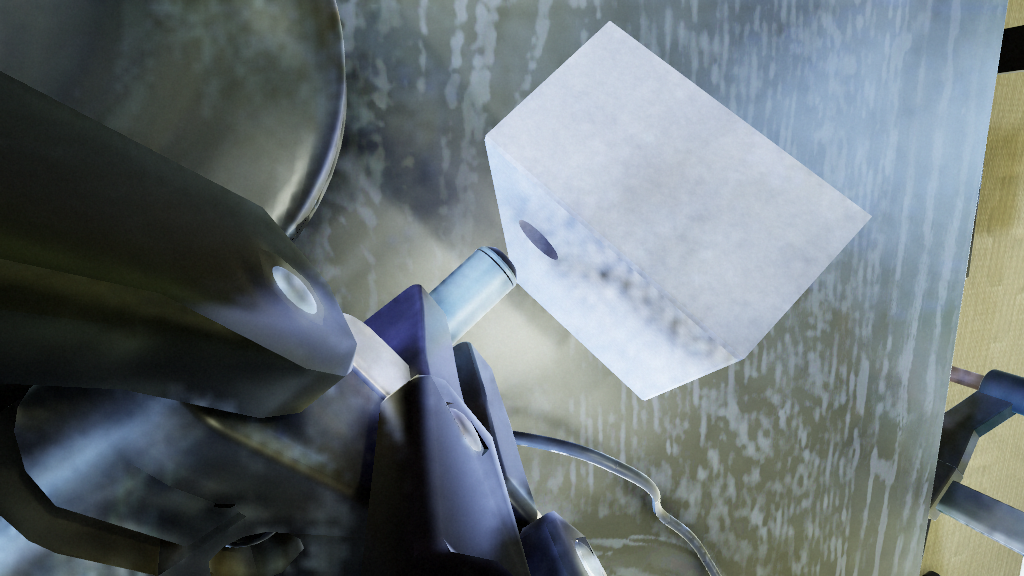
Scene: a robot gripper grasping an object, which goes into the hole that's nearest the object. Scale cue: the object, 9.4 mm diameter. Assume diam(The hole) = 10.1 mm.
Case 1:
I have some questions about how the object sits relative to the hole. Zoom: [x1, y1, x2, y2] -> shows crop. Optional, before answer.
[390, 80, 610, 300]
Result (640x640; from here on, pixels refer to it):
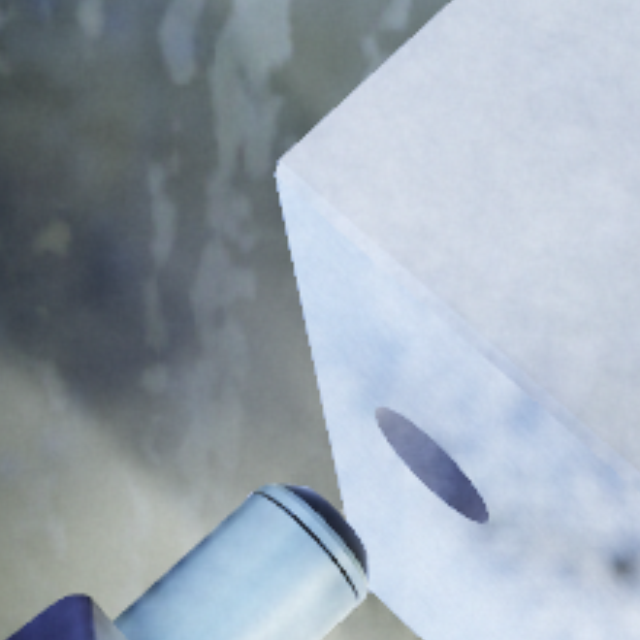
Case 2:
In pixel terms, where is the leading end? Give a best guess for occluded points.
(337,518)
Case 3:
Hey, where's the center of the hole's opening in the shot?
(431,465)
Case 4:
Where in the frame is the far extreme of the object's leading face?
(326,530)
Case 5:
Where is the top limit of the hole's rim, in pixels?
(375,408)
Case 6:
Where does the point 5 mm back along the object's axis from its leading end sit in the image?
(278,574)
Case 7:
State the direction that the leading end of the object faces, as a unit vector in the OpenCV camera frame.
[0.71, -0.67, 0.21]
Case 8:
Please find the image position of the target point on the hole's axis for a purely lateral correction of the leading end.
(348,546)
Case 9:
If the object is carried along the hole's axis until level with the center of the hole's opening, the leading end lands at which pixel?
(424,434)
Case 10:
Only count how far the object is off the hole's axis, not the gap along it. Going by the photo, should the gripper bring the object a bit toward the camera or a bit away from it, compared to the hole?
A bit away from the camera, 4 mm.
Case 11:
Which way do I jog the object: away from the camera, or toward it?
away
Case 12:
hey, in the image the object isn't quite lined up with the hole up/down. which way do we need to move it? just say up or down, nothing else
down
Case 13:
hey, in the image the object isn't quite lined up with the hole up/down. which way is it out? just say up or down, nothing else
up
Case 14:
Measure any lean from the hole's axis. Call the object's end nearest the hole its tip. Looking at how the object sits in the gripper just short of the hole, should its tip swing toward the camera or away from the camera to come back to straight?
Its tip should swing 3° toward the camera.
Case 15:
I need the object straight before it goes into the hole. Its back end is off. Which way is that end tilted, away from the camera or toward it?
Toward the camera.
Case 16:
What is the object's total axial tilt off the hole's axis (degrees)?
4°
